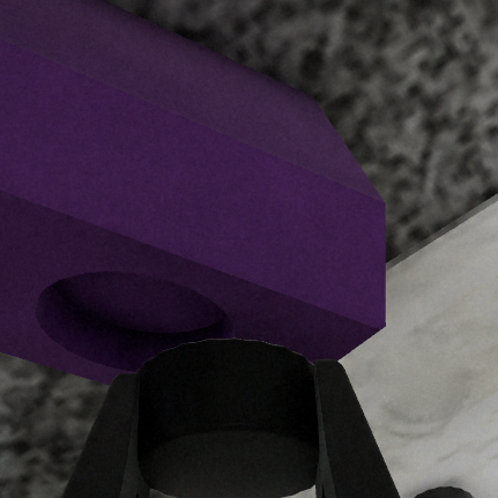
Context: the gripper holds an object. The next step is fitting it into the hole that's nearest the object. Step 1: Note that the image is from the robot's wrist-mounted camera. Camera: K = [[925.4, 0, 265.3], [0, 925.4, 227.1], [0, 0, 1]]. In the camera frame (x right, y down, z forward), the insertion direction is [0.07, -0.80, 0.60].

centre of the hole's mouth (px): [135, 326]
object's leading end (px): [228, 382]
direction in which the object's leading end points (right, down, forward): [-0.04, -0.80, 0.60]
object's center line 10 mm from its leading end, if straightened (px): [221, 449]
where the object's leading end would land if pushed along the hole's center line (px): [236, 306]
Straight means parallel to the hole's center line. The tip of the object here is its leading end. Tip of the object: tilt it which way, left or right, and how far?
7° to the right
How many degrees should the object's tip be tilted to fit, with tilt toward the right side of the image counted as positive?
7°
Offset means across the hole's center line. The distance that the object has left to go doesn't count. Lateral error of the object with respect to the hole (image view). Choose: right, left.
Right
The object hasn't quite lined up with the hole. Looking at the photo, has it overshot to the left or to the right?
It has overshot to the right.
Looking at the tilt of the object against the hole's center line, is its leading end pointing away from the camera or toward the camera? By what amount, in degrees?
away, 1 deg
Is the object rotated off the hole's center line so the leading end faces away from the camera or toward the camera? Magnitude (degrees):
away, 1 deg
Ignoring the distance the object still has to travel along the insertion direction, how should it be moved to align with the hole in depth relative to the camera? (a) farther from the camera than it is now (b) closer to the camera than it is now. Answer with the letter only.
a
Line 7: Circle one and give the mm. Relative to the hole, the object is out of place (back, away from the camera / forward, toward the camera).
Forward, toward the camera, 10 mm
